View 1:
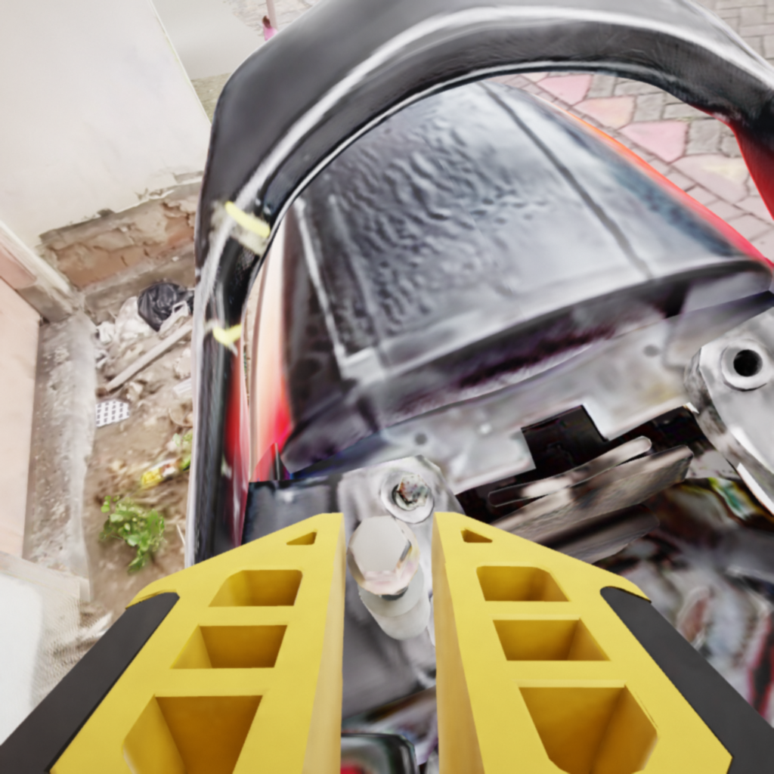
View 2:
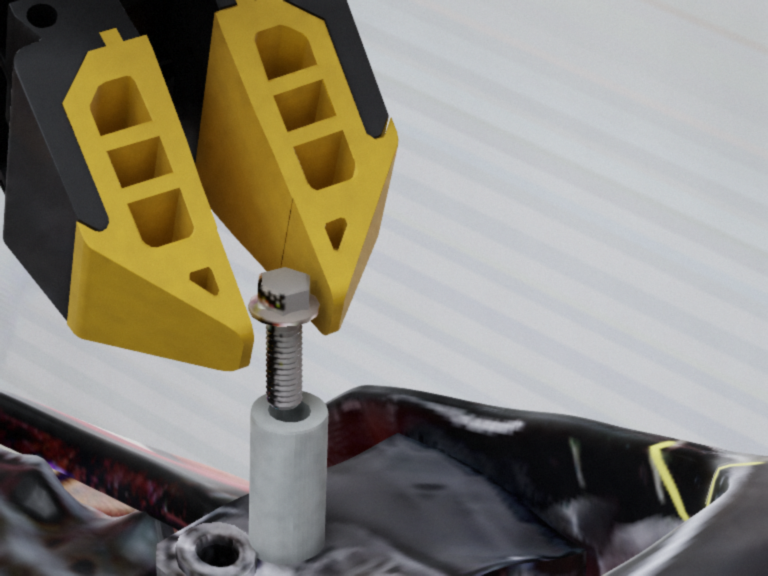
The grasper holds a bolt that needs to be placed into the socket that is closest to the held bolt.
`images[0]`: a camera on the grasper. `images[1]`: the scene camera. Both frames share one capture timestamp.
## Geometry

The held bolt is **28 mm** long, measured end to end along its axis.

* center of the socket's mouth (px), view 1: [390, 580]
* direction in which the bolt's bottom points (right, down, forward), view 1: [0.10, 0.53, 0.84]
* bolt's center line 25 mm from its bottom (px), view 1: [381, 550]
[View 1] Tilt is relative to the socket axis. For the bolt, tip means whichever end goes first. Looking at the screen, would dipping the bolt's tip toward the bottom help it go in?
Yes
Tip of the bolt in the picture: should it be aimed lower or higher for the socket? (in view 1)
lower
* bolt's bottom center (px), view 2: [284, 402]
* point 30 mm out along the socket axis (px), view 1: [372, 537]
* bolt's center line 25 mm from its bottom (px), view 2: [282, 291]
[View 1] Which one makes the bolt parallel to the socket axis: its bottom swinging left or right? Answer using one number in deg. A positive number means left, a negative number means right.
-1
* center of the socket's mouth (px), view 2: [289, 410]
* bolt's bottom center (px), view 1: [394, 578]
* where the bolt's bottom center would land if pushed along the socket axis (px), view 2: [284, 411]
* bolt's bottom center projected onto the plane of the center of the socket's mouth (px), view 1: [395, 580]
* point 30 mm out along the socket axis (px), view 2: [292, 279]
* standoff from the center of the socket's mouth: 2 mm
